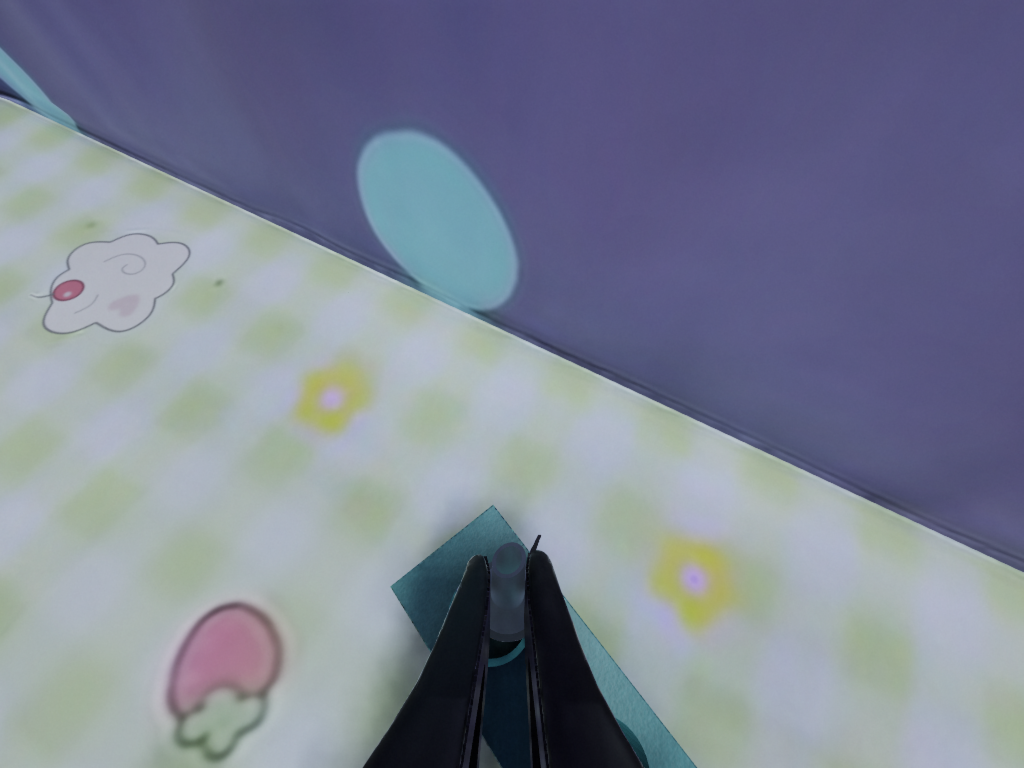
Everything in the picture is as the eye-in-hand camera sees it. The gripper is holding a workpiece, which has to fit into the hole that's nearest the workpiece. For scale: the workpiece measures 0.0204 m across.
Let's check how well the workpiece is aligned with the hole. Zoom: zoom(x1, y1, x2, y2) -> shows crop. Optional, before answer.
zoom(430, 520, 630, 720)
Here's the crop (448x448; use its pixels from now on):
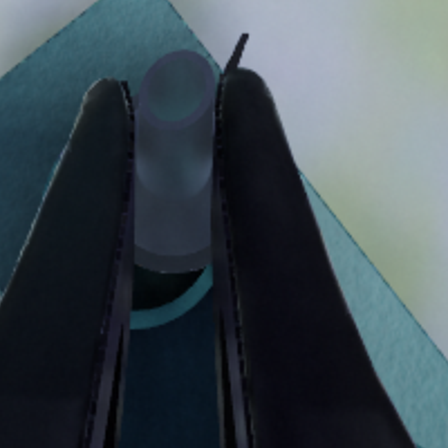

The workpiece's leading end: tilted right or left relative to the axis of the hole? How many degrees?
1° right

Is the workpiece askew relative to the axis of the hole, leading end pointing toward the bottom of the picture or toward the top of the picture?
Down

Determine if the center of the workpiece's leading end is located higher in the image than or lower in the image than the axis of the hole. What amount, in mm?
4.1 mm higher
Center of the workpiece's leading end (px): [173, 175]
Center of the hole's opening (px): [136, 213]
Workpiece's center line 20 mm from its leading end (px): [174, 145]
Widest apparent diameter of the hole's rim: 220 px
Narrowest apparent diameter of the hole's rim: 192 px
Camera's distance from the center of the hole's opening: 13.2 cm
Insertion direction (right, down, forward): [-0.03, 0.49, 0.87]
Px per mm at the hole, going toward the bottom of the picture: 9.4

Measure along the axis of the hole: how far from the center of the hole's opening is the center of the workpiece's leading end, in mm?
Can't tell exactly from nearly end-on: roughly 0 to 7 mm. A side view would help.
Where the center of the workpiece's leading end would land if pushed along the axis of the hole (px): [173, 176]
